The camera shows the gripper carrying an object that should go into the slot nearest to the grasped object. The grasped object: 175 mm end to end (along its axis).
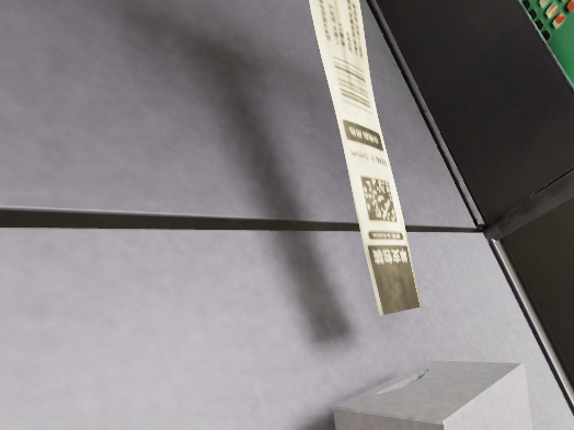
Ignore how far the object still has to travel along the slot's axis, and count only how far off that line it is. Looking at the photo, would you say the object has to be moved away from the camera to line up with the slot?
No

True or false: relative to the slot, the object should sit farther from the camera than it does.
False

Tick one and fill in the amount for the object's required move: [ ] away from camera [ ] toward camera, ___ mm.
Toward camera, 4.0 mm

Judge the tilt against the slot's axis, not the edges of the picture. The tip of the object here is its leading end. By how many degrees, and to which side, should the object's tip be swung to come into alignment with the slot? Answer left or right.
4.2 degrees, left

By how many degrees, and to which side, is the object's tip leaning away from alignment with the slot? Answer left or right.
4.2 degrees, right

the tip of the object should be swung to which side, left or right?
left

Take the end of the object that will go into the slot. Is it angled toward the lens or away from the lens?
Toward the lens

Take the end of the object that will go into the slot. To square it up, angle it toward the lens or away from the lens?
Away from the lens

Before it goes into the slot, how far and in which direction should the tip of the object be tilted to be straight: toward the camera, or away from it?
4.5° away from the camera

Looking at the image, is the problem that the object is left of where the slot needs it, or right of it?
It's right of it.
